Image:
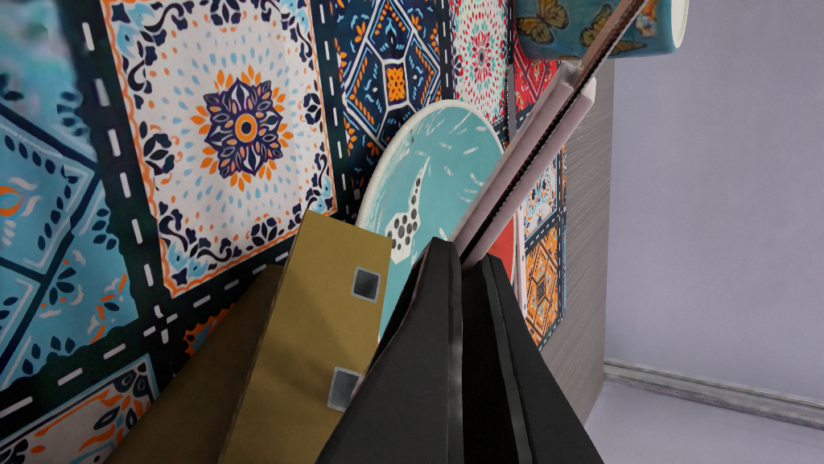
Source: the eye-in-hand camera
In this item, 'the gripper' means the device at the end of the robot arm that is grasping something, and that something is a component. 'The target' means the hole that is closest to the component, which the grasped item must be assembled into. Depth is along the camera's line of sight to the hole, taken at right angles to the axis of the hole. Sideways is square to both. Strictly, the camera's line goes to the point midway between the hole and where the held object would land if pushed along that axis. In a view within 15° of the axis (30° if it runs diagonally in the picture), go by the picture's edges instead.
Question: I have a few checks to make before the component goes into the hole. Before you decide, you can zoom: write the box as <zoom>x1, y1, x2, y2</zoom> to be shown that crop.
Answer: <zoom>280, 324, 420, 464</zoom>
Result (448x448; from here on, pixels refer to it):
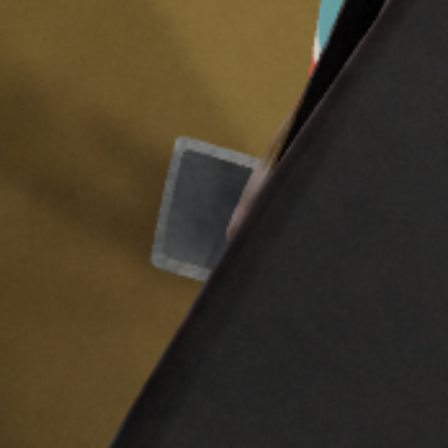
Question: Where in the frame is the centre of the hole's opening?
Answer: [212, 212]
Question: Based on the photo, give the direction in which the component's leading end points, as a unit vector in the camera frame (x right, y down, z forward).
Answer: [-0.39, 0.68, 0.62]
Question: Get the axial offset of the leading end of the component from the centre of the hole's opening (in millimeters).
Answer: 6.1 mm
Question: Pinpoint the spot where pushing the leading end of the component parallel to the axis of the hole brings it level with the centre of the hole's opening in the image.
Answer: [250, 260]
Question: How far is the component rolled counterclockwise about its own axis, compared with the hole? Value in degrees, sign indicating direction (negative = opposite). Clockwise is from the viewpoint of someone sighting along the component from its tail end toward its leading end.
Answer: -12
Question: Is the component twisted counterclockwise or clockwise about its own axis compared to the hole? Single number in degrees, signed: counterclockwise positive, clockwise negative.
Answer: -12
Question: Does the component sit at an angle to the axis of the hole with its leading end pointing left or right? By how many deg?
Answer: left, 1°
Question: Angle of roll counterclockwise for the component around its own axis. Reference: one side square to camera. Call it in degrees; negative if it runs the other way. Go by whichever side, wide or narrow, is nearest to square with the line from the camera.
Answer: 9
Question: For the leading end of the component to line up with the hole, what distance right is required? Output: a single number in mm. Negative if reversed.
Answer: -5.5
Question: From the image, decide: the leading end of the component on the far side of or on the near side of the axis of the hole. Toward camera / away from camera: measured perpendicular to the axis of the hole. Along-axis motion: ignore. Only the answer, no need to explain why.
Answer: near side
